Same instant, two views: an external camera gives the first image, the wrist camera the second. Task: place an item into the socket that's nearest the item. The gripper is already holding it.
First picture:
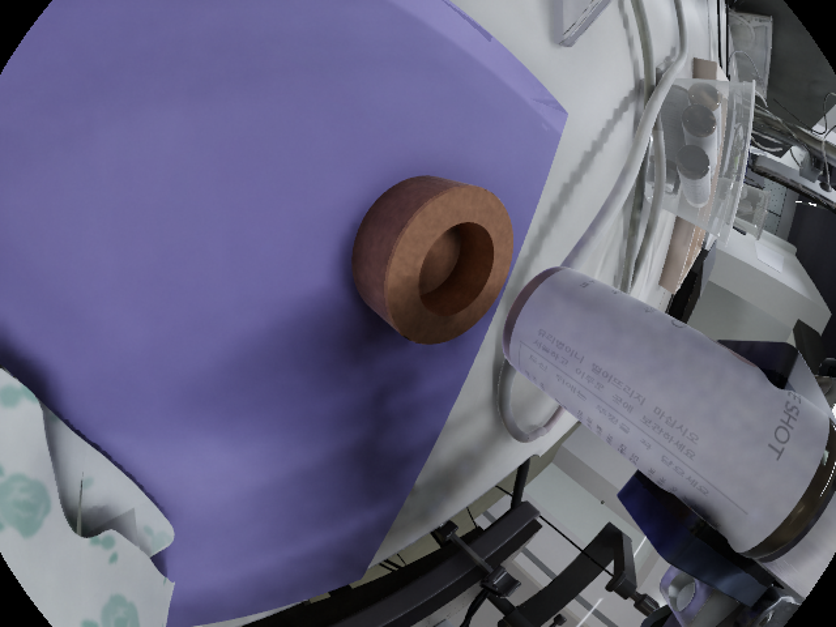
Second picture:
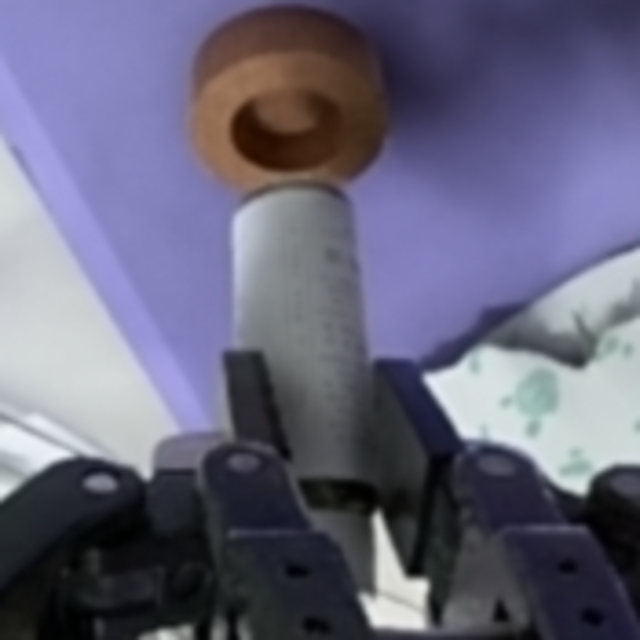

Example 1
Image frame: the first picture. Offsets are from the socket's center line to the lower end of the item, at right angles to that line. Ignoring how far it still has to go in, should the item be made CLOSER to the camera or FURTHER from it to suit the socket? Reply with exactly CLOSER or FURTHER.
CLOSER
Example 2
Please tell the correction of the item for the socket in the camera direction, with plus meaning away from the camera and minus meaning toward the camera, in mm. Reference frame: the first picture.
-2 mm
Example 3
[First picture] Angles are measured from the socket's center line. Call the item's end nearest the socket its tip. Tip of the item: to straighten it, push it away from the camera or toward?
Toward
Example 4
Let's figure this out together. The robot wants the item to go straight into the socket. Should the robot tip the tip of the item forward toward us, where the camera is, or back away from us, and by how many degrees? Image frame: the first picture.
Forward toward us, 9 degrees.
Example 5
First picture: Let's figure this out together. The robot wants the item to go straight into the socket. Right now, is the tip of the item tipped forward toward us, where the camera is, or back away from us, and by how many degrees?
Back away from us, 9 degrees.
